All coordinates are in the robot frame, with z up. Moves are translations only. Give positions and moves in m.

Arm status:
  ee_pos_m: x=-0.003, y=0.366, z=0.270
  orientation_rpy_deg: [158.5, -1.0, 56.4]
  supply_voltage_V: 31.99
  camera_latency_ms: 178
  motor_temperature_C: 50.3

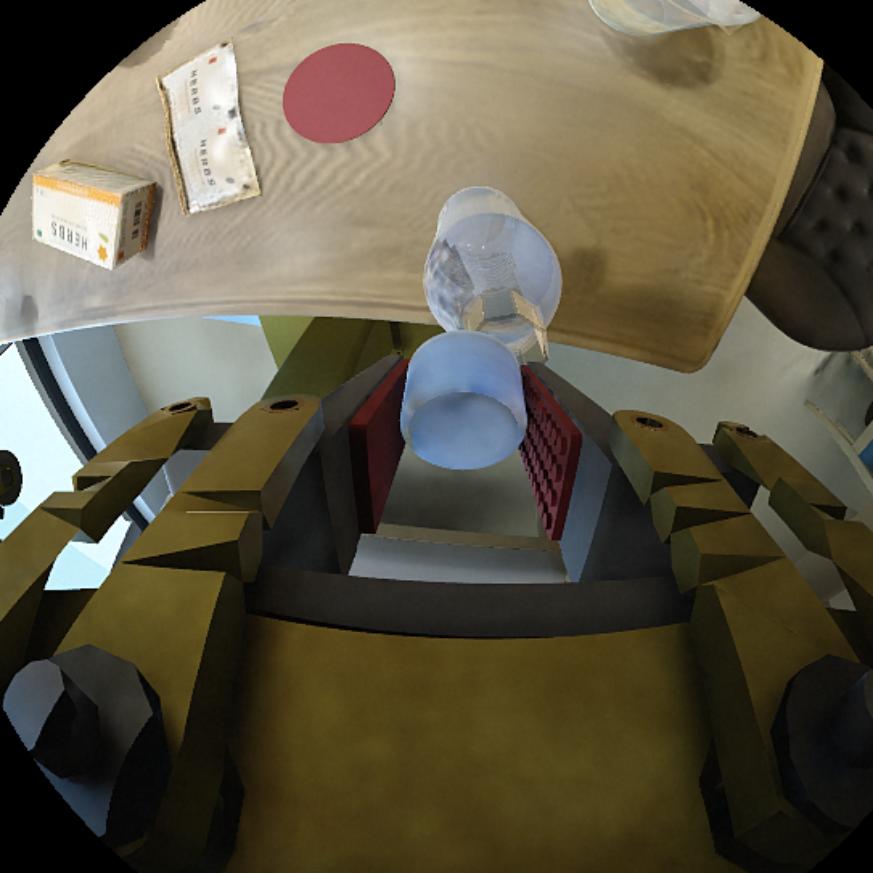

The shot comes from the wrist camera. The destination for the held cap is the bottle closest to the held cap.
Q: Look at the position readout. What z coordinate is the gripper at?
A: 0.270 m
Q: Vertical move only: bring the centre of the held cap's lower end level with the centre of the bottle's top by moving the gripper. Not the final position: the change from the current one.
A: x=0.000, y=0.000, z=-0.010
